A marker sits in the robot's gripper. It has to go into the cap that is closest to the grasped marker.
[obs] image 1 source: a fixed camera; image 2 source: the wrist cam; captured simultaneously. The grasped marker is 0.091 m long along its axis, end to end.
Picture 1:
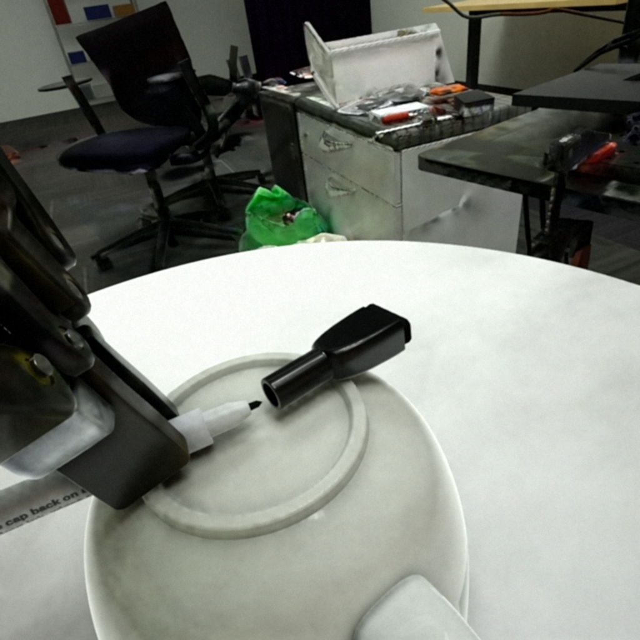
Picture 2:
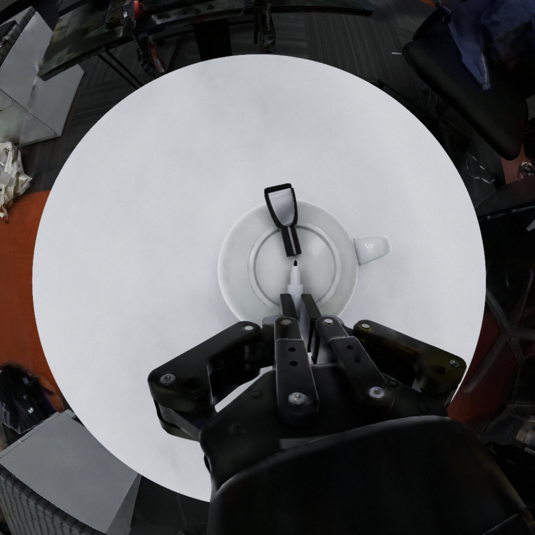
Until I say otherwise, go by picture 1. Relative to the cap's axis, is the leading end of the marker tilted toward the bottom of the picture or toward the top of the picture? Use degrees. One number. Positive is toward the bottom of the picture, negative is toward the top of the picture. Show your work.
Leading end at (262, 401)
50 mm back along its center line: (74, 481)
If it were straight, that would be at (78, 514)
The difference has a component of 31.5 px toward the top of the picture
At about 4.24 px/mm, that's 31.5 / 4.24 = 7.4 mm
Its tail end leans asin(7.4 / 50) = 9° that way, so its leading end points toward the bottom of the picture
=> 9
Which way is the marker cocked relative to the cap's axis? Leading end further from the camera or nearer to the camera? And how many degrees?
12 degrees nearer
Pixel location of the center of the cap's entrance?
(270, 395)
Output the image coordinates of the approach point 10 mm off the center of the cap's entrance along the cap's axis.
(239, 413)
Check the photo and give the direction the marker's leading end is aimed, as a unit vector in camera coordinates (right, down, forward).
[0.90, -0.35, 0.25]
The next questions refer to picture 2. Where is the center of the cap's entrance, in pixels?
(294, 255)
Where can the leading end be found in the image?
(295, 259)
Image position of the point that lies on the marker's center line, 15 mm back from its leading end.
(295, 282)
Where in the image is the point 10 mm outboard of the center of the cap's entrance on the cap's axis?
(298, 270)
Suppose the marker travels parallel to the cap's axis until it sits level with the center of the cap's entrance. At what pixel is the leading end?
(294, 255)
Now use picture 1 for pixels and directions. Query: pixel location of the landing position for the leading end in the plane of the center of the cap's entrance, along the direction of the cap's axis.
(271, 396)
